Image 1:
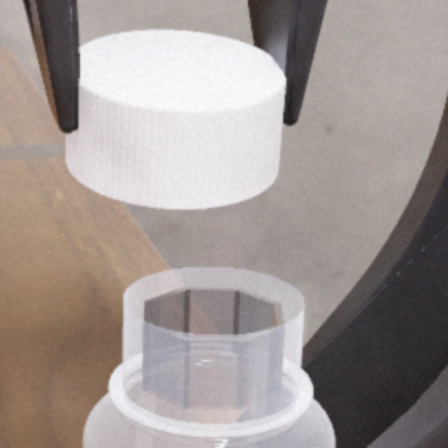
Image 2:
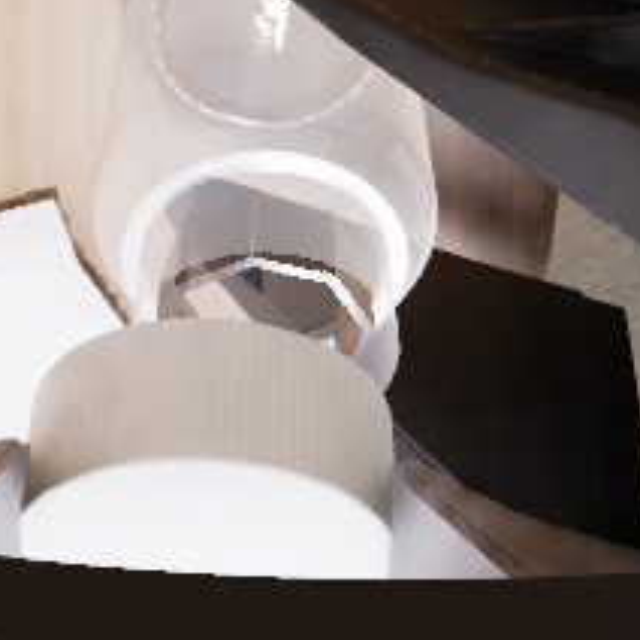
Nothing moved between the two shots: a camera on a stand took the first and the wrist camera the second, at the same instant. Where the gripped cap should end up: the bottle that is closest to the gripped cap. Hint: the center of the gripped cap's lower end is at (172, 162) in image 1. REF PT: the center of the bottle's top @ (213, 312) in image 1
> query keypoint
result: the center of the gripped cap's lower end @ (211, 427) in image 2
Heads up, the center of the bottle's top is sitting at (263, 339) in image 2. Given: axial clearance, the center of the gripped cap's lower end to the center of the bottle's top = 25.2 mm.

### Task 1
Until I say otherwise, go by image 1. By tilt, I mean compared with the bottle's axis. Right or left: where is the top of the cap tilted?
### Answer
right

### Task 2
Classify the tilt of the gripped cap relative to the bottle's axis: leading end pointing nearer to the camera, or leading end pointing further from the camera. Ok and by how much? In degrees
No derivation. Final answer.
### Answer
8° further

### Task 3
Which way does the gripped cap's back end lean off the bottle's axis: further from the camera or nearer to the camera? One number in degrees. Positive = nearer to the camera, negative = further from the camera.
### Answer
+8

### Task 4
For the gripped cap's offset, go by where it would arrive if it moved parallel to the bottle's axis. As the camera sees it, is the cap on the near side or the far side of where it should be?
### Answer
the far side

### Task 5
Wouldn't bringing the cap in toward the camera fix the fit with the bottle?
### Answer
Yes

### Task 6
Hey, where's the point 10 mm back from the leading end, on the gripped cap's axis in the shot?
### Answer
(175, 109)

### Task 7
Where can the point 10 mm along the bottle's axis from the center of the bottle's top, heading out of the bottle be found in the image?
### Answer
(214, 259)

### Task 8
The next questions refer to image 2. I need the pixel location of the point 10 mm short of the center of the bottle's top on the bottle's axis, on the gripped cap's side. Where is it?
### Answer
(262, 394)

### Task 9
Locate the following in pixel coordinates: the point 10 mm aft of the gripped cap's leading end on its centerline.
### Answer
(208, 503)

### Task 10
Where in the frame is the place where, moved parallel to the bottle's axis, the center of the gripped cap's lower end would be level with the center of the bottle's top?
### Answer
(219, 281)

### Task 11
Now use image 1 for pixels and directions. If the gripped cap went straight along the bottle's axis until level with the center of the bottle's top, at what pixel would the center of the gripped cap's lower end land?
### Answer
(170, 296)
